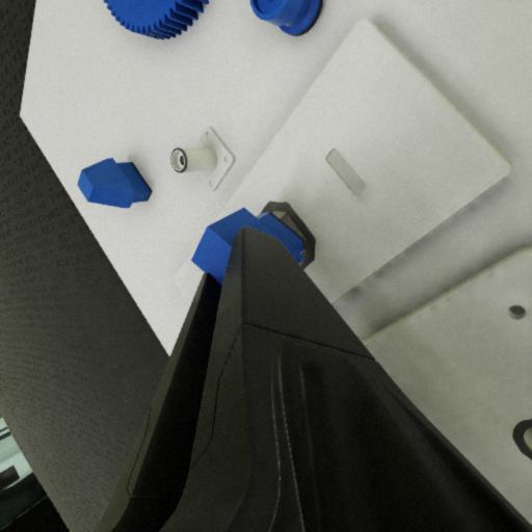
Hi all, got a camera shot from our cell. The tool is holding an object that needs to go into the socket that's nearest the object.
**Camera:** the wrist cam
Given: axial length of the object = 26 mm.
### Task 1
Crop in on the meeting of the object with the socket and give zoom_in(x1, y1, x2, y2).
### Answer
zoom_in(240, 170, 360, 290)
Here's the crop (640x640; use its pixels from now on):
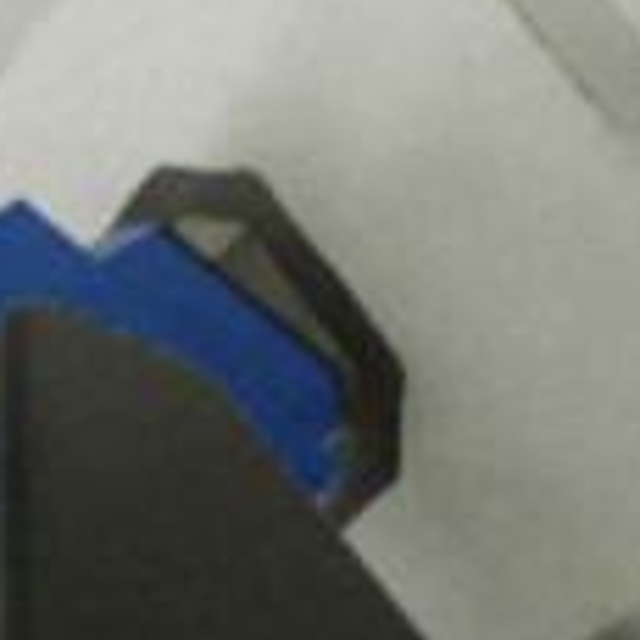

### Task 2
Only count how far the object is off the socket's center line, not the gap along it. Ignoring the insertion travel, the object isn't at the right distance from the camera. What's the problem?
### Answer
It's too close to the camera.

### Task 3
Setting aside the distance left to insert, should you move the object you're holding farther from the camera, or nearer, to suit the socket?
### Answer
Farther

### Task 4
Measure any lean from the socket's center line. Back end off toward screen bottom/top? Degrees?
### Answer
Toward screen bottom, 10°

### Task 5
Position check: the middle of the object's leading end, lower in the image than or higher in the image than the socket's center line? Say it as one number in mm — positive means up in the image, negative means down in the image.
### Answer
+0.8

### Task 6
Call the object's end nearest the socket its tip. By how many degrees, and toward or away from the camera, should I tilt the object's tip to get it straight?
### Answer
4 degrees, toward the camera.

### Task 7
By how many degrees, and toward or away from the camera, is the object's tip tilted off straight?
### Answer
4 degrees, away from the camera.
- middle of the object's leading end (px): (218,345)
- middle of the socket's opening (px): (249,349)
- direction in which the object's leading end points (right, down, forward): [0.48, -0.40, 0.78]
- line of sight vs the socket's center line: 36 deg
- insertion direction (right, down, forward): [0.60, -0.25, 0.76]

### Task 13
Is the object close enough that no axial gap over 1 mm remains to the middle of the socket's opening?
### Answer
no
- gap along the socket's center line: 7.5 mm
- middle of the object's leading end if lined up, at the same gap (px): (175,374)
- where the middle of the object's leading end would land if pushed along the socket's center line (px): (291,322)
